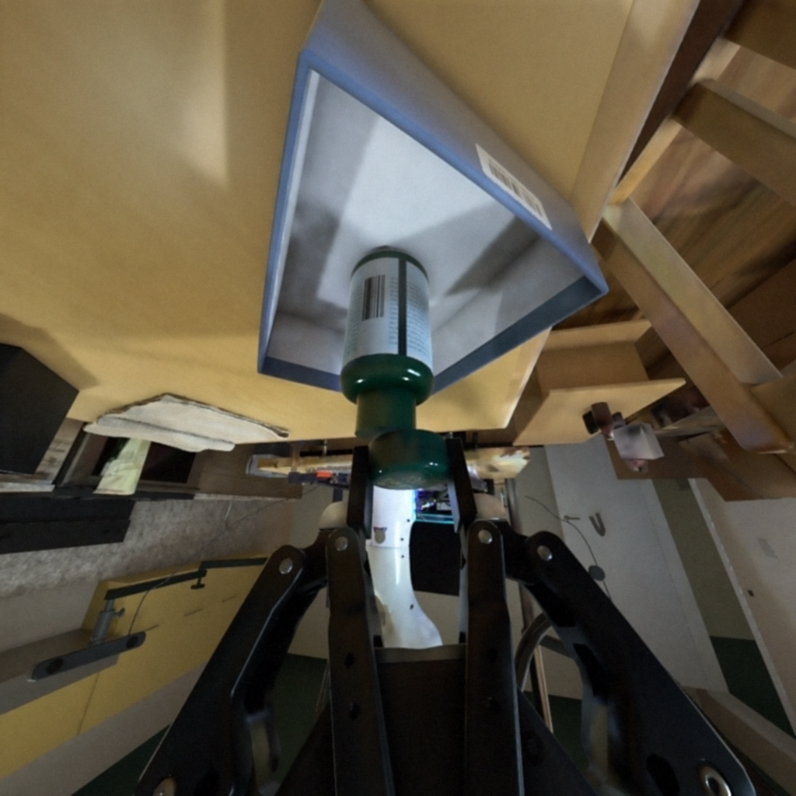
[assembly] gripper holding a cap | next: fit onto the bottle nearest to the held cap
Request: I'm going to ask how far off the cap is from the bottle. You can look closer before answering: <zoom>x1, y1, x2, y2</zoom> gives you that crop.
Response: <zoom>340, 400, 500, 560</zoom>
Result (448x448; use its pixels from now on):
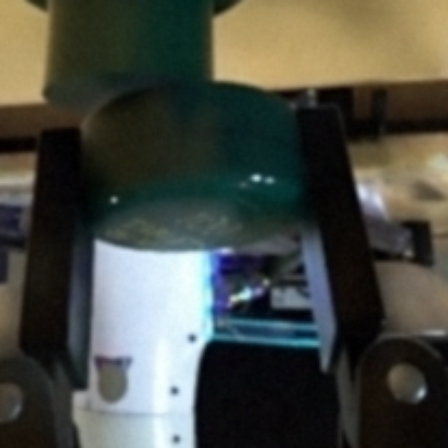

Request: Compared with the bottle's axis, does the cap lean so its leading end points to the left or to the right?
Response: left

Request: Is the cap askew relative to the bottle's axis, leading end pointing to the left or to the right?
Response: left

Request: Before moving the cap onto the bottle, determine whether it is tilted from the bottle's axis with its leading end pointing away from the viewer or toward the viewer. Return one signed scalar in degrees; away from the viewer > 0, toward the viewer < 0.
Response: 10

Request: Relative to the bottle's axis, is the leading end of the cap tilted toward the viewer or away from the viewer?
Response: away

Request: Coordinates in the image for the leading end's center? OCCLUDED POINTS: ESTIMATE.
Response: (188,127)

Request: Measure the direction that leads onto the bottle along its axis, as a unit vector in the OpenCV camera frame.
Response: [0.01, -0.92, 0.39]

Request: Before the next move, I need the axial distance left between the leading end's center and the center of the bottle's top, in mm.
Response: 4

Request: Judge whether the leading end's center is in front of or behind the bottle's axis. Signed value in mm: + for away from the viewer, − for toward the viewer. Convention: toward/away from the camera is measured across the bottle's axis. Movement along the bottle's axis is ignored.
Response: 5

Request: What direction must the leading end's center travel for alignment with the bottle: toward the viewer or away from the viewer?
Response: toward

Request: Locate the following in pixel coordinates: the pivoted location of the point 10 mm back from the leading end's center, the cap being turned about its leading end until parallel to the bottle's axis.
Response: (189,183)

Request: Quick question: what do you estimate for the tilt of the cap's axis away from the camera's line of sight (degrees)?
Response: 67

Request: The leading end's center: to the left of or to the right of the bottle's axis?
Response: right

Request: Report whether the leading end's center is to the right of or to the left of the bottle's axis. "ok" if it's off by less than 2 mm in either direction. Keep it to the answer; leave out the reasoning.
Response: right

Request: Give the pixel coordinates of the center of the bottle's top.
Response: (128,97)

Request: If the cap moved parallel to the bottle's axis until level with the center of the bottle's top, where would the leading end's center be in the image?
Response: (188,105)

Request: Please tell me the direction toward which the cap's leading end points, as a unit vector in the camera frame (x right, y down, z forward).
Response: [-0.05, -0.83, 0.55]
